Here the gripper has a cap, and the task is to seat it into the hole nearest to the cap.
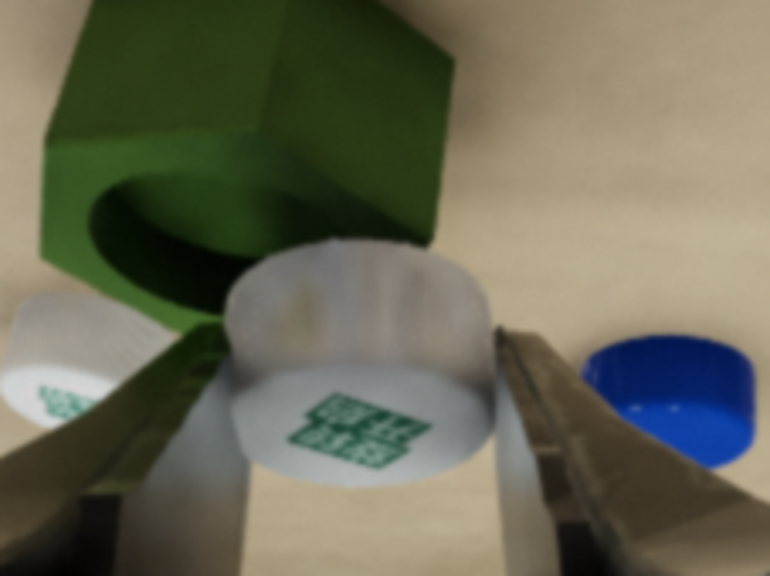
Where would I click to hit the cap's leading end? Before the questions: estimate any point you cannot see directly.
(358, 314)

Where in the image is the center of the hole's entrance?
(222, 252)

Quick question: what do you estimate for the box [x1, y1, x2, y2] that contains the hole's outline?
[87, 171, 359, 320]

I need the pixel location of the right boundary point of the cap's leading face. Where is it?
(487, 324)

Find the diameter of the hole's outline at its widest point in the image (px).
276

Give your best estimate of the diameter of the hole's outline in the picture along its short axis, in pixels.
140

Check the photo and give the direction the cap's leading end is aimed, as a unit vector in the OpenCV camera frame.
[-0.03, -0.77, 0.64]

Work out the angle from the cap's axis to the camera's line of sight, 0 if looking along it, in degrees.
57

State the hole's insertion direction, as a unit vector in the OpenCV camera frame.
[0.10, -0.80, 0.59]

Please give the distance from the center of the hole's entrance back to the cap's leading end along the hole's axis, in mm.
3.6

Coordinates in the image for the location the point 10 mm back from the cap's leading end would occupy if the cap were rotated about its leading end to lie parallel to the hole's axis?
(347, 392)

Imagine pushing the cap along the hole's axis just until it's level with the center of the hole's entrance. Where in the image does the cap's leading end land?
(362, 287)

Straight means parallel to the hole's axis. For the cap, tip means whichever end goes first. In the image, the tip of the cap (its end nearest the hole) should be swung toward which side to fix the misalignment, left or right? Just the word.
right

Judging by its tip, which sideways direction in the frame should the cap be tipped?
Right

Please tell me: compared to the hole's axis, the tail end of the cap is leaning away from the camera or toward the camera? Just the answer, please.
toward

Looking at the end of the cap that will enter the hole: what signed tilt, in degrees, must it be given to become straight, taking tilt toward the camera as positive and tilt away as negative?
5°

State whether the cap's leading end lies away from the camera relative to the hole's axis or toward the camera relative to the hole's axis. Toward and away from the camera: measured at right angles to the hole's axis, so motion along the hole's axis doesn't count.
away

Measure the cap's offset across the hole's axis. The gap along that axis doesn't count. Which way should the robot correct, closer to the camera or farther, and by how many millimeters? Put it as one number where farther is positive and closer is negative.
-2.0 mm
